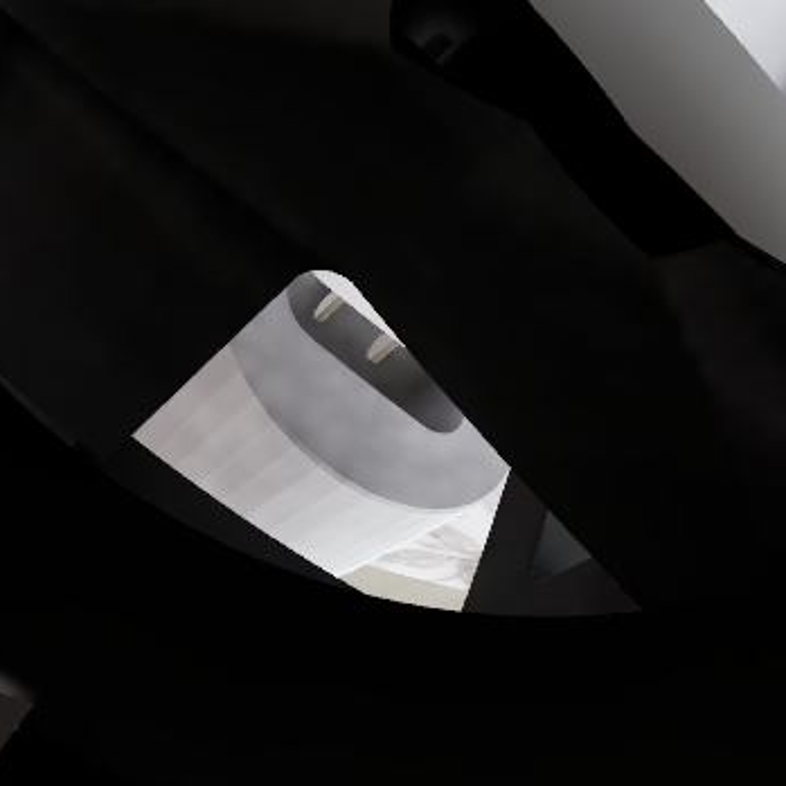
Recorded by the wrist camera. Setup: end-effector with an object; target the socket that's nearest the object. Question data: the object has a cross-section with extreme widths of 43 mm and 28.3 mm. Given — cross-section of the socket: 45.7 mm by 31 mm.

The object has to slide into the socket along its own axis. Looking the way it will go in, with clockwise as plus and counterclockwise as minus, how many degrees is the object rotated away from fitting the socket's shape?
-2°
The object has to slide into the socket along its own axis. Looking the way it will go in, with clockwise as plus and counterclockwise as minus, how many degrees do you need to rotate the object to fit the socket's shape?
+2°
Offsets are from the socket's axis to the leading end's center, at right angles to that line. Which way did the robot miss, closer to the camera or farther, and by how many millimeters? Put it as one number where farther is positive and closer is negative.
-14.8 mm
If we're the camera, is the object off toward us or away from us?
toward us
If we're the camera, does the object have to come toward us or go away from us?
away from us
